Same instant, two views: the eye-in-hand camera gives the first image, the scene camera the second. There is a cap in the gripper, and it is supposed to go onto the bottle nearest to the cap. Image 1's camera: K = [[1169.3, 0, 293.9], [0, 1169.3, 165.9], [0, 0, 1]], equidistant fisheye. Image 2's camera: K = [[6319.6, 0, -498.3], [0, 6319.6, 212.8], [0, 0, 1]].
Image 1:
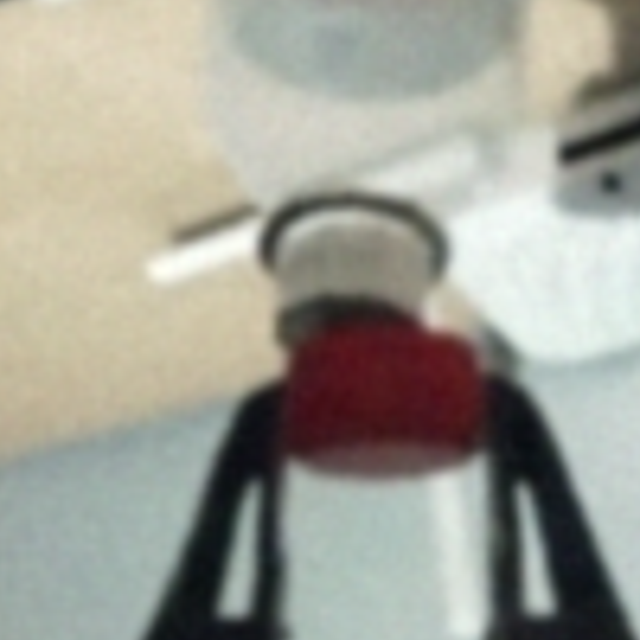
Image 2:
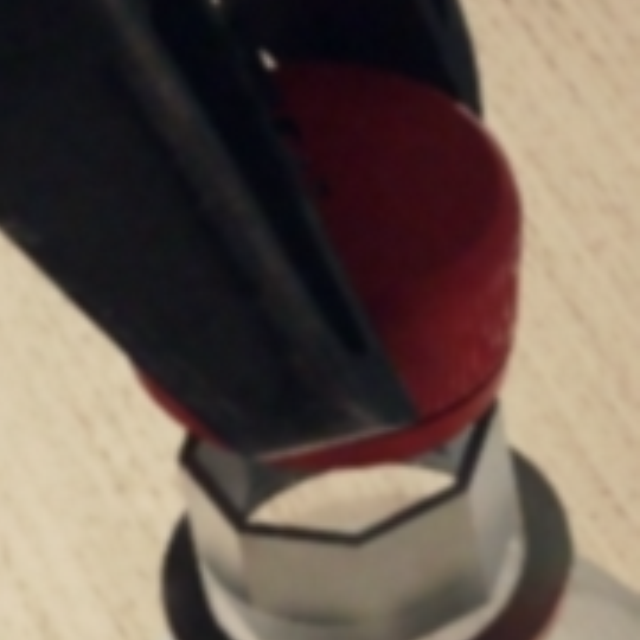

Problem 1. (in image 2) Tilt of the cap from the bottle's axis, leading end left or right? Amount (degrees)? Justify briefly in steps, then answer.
Leading end at (315, 332)
10 mm back along its center line: (324, 240)
If it were straight, that would be at (297, 243)
The difference has a component of 27.0 px right
At about 12.92 px/mm, that's 27.0 / 12.92 = 2.1 mm
Its rear end leans asin(2.1 / 10) = 12° that way, so its leading end points left
Answer: 12° left
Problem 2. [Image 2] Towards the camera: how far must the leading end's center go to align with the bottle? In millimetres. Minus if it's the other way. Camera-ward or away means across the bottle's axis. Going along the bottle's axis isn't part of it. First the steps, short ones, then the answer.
Image 2: leading end at (315, 332), bottle at (337, 429)
Image 1: leading end at (382, 358), bottle at (349, 335)
Let g be the gap along the axis, d the offset away from image 2's camera, and s the offset to the right in image 2
s ≈ -0.1 mm
In image 2 it looks 7.8 mm out along the axis: 0.7 g + 0.72 d = 7.8
In image 1 it looks 3.3 mm out along the axis: 0.86 g - 0.18 d + 0.47 s = 3.3
Solving: g = 5.1 mm, d = 5.9 mm
Answer: 5.9
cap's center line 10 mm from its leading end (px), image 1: (384, 419)
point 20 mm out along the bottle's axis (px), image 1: (342, 447)
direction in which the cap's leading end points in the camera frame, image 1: [0.00, -0.89, 0.46]
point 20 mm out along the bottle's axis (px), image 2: (300, 251)
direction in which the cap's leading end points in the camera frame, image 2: [0.02, 0.73, 0.69]
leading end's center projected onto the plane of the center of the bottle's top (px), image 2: (325, 377)
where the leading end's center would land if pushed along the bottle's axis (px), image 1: (384, 330)
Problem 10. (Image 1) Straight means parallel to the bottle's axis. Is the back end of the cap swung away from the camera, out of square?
Yes
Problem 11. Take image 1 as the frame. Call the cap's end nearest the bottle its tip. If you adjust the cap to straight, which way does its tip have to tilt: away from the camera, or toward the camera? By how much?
Away from the camera, 11 degrees
